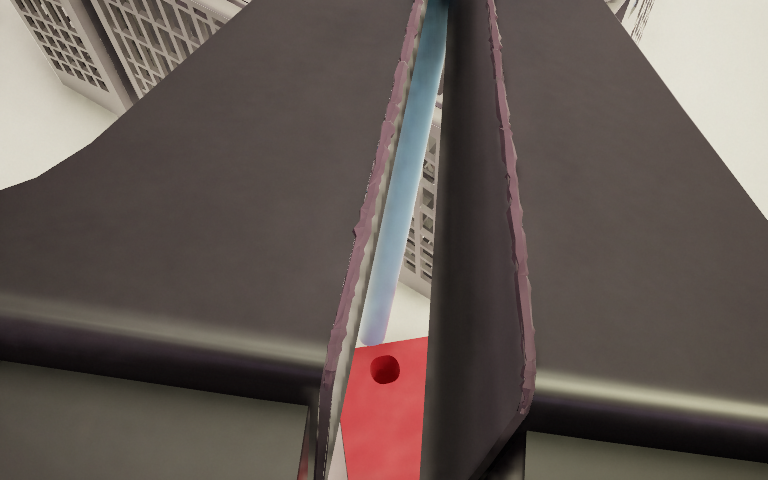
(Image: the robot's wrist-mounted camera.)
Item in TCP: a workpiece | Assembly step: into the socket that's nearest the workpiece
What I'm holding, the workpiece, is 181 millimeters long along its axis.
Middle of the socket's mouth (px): [385, 369]
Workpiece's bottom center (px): [371, 334]
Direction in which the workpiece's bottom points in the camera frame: [-0.07, 0.42, 0.91]
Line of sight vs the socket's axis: 18.9 degrees
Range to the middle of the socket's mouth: 24.1 cm
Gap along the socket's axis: 9.7 mm
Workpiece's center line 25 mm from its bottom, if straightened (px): [365, 298]
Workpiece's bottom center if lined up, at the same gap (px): [383, 358]
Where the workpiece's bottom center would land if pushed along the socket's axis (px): [373, 346]
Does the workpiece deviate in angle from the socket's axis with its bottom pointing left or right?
Left
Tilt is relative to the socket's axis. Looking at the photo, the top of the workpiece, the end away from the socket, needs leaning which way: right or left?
left
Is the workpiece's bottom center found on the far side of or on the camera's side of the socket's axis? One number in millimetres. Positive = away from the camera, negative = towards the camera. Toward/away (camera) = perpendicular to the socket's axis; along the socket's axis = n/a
7.4
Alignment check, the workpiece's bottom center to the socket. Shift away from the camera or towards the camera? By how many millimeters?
7.4 mm towards
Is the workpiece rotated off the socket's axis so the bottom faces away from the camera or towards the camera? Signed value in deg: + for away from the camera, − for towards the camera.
4.0
